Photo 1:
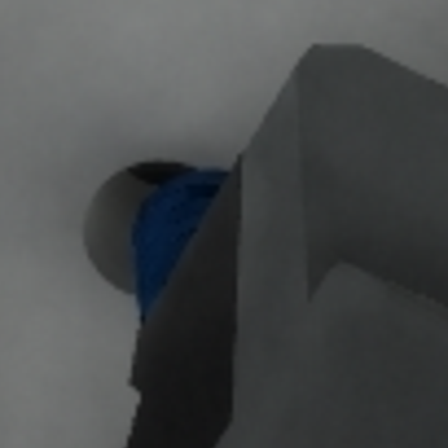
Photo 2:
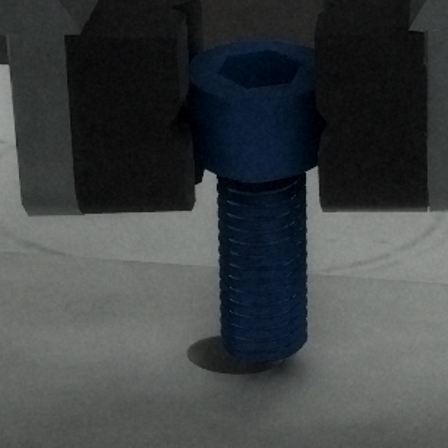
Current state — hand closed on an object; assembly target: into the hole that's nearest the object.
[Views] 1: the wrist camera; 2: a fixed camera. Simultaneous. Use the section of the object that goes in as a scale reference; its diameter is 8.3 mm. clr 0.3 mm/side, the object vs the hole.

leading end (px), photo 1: [203, 225]
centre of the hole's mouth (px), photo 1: [160, 232]
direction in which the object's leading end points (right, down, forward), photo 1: [-0.16, -0.38, 0.91]
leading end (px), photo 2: [264, 338]
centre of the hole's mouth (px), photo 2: [235, 353]
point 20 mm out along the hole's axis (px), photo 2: [245, 155]
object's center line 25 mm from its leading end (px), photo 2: [258, 102]
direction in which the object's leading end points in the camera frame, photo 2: [-0.02, 0.90, 0.44]
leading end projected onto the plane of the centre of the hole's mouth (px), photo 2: [262, 361]
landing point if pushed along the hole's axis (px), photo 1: [205, 205]
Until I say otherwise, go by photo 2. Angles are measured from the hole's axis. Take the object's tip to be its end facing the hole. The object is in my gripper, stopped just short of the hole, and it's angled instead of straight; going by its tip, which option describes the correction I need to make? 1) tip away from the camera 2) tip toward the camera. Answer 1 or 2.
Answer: 2
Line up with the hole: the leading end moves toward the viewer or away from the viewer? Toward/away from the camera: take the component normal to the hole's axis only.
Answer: away
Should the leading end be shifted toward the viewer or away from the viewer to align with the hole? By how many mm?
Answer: away, 2 mm
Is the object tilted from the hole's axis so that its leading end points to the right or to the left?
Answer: right
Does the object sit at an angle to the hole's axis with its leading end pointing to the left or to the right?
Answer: right
